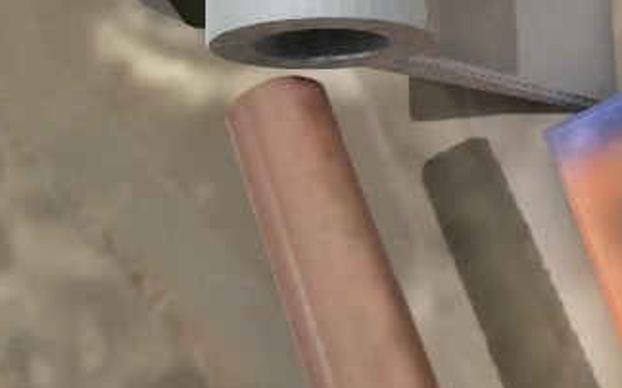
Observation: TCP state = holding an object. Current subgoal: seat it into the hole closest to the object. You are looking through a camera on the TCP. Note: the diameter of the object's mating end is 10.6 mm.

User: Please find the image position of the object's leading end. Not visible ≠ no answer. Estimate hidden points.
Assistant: (272, 95)

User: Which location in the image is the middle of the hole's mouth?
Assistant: (322, 45)

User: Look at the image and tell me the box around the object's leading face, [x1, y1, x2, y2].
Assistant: [222, 69, 321, 121]

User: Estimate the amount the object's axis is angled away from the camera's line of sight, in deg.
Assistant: 66°

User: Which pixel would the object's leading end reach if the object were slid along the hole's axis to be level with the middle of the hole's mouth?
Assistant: (271, 53)

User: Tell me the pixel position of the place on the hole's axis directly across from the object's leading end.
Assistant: (323, 88)

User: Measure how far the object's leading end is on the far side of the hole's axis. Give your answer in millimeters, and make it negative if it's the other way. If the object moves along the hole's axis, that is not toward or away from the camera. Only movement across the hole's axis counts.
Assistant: +2.8

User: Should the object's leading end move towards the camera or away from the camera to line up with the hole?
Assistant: towards

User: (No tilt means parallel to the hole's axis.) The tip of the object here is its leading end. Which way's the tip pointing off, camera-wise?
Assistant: Away from the camera.

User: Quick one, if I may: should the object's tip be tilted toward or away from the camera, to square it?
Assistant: Toward

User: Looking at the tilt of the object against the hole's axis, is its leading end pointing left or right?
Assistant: left

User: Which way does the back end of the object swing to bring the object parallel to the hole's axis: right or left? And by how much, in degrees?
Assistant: left, 17°

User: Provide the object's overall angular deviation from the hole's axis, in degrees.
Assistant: 22°
